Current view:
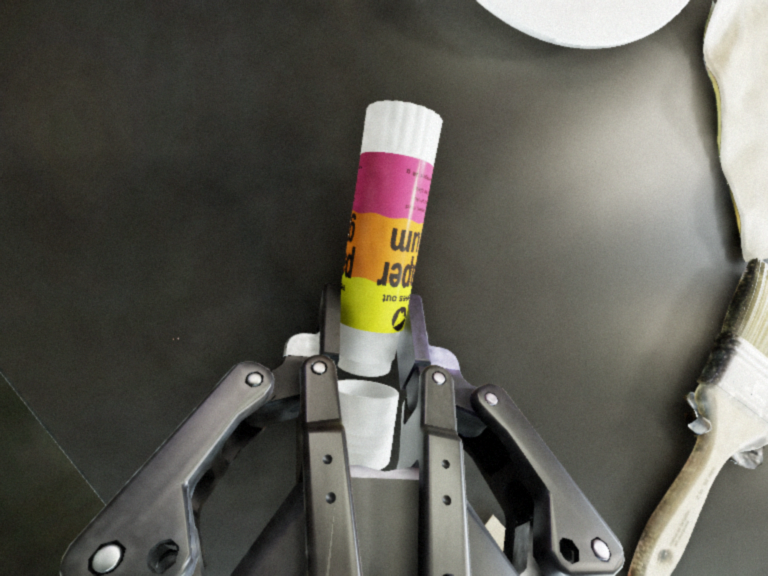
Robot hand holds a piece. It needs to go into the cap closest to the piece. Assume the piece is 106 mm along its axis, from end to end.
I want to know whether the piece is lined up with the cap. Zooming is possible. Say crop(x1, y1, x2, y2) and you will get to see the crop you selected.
crop(190, 150, 530, 490)
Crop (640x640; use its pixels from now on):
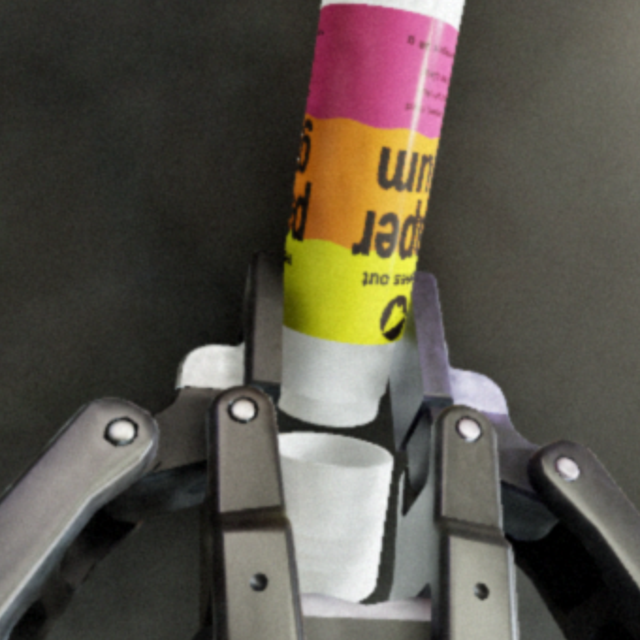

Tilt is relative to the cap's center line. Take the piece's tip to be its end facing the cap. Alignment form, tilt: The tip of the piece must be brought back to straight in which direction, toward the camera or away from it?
The tip must be brought back 11° toward the camera.

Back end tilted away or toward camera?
toward
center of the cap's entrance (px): [330, 448]
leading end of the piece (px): [325, 406]
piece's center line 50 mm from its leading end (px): [360, 198]
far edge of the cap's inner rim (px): [331, 435]
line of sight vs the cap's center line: 76°
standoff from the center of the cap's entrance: 9.9 mm
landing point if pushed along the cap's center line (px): [319, 447]
